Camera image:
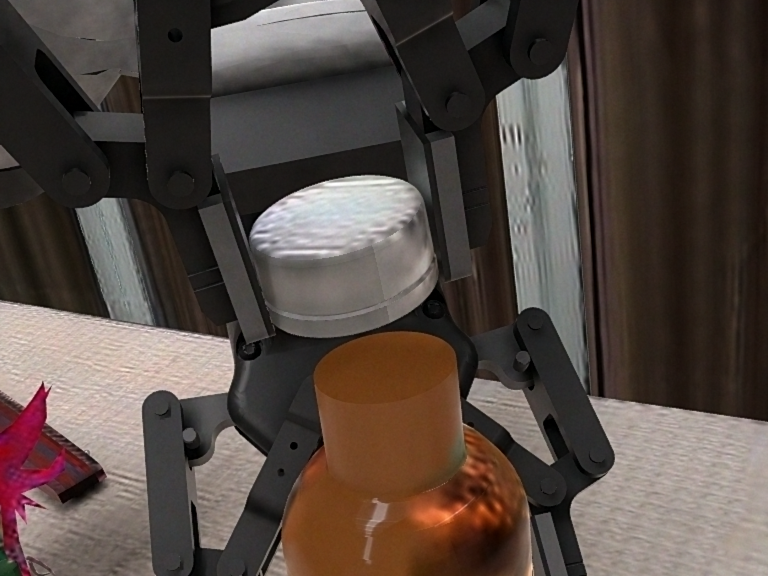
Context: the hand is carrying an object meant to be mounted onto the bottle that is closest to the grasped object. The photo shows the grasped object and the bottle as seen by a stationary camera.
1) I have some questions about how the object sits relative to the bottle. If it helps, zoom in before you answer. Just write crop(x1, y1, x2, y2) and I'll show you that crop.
crop(160, 150, 510, 500)
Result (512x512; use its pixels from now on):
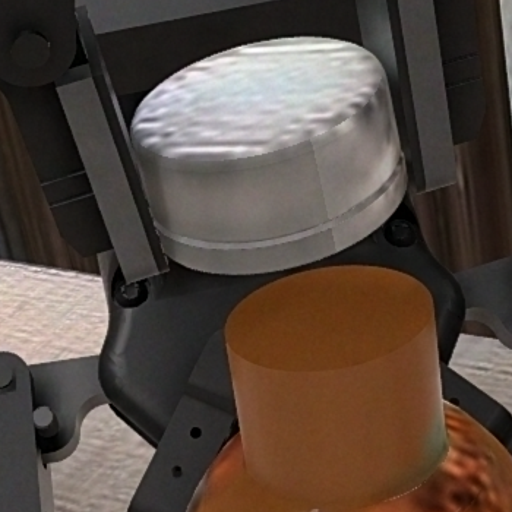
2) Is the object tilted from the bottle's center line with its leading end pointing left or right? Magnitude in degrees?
Right, 4 degrees
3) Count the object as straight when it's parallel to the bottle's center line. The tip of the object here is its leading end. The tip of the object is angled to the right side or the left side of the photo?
It is angled to the right side.
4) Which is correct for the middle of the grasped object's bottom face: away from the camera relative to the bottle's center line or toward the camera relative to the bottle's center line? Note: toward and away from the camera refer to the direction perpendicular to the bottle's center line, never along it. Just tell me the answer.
Away
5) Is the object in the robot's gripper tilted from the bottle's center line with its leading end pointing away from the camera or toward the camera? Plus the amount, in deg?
Away, 6 degrees
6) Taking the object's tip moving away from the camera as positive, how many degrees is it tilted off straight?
6°
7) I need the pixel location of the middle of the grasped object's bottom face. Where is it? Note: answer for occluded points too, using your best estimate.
[280, 200]
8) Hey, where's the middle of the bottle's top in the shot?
[328, 315]
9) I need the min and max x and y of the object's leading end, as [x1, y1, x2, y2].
[154, 135, 408, 275]
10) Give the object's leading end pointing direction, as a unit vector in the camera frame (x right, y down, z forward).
[0.20, 0.84, 0.50]
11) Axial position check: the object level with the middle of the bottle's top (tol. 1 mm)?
No
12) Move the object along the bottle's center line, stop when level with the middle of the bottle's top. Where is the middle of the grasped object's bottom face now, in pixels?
[299, 310]
